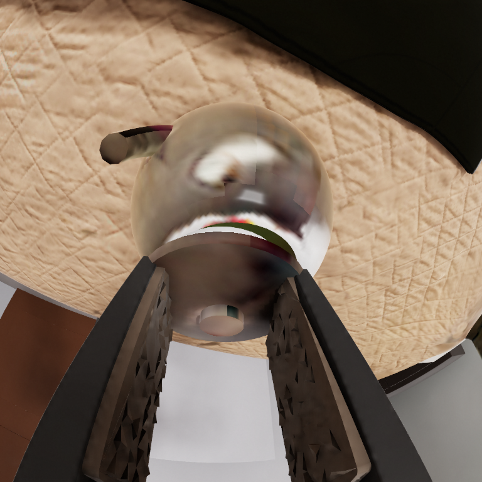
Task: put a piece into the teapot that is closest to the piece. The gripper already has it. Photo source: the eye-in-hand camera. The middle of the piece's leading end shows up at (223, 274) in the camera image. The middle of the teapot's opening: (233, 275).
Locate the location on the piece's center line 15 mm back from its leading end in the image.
(221, 318)

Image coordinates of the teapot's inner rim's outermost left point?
(169, 274)

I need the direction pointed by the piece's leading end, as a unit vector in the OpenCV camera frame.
[-0.02, -0.65, 0.76]

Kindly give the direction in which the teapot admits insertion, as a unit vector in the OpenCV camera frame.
[-0.04, -0.64, 0.77]

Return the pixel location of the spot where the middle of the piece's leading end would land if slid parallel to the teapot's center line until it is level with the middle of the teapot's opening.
(223, 270)

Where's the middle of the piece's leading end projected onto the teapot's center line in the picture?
(233, 279)

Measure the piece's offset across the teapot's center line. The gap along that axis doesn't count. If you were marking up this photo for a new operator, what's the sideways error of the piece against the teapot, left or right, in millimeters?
Left, 3.0 mm

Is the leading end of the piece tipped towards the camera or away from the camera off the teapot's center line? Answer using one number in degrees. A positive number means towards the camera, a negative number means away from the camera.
1

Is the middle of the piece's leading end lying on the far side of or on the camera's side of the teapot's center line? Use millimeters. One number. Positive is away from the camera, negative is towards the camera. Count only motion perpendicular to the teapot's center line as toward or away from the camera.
-2.2

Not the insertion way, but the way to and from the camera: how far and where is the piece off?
2.2 mm too close to the camera
